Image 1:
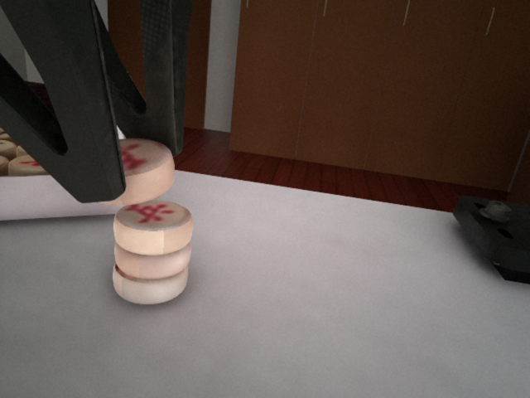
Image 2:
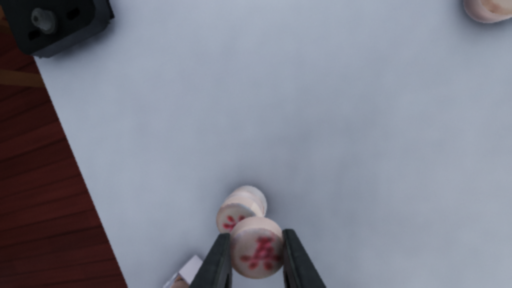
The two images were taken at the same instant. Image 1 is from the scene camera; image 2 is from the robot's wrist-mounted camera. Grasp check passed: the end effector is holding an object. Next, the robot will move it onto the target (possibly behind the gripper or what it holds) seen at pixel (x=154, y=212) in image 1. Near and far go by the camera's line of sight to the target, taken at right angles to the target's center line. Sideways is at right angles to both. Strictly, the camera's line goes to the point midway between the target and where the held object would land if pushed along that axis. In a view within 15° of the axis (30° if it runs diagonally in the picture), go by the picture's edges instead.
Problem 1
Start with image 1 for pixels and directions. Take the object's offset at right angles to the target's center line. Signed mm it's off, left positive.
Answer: 7.3 mm
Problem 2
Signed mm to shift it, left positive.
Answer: -7.3 mm
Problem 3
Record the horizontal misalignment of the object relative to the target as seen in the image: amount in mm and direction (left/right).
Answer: 7.3 mm left
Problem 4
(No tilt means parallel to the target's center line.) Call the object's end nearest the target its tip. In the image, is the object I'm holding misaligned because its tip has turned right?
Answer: Yes
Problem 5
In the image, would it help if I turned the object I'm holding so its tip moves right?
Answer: No
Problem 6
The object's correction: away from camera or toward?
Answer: Away from the camera.
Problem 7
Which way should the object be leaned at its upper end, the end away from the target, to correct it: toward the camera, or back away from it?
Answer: Back away from it
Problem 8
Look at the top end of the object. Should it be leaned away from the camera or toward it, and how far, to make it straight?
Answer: Away from the camera, 8.3 degrees
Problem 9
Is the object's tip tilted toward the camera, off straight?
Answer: No.
